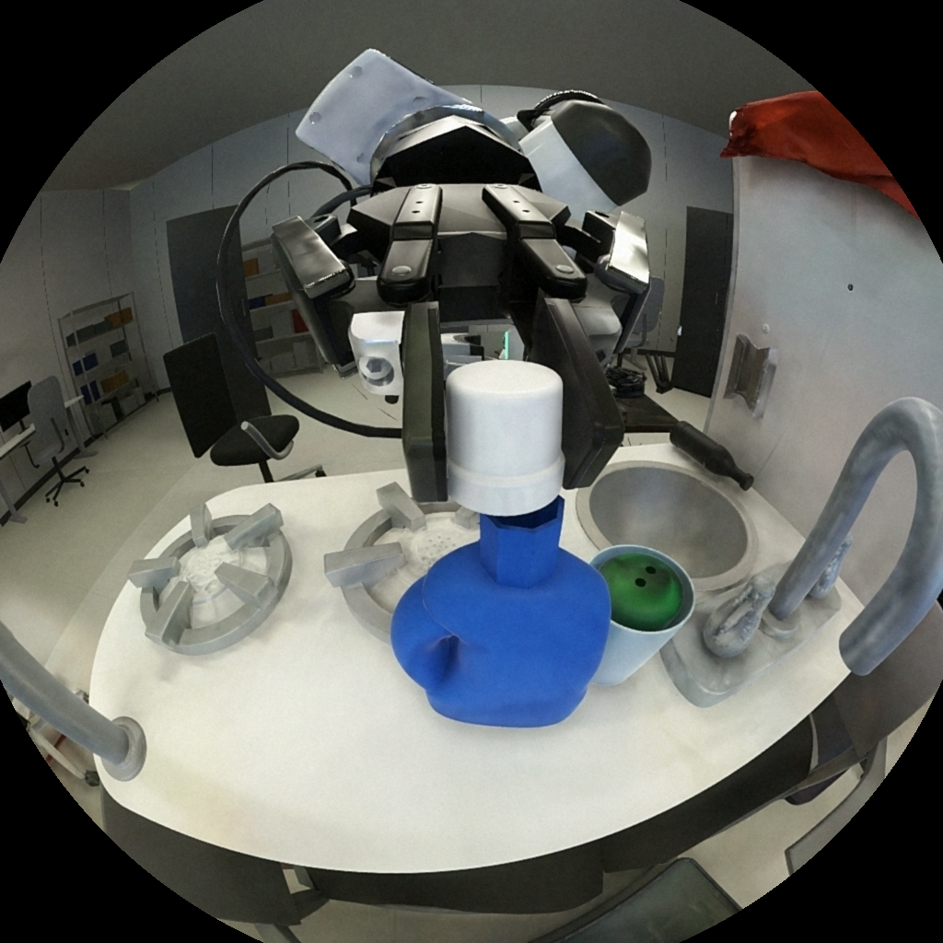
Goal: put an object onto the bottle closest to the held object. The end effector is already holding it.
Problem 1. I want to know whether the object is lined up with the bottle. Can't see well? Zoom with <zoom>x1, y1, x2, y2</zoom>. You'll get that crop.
<zoom>390, 320, 650, 580</zoom>
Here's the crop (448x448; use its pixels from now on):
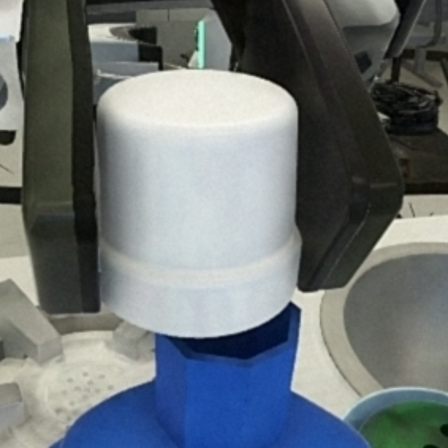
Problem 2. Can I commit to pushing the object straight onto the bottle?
Not yet. Move the object 4.8 mm right and 1.5 mm to the far side. Then push it straight on.
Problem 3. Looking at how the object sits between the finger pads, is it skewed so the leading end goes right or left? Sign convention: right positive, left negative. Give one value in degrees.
1
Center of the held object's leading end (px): [195, 272]
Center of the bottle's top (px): [230, 316]
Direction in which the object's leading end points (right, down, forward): [0.03, 0.83, 0.55]
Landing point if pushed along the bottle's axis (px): [193, 322]
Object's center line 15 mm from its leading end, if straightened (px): [197, 160]
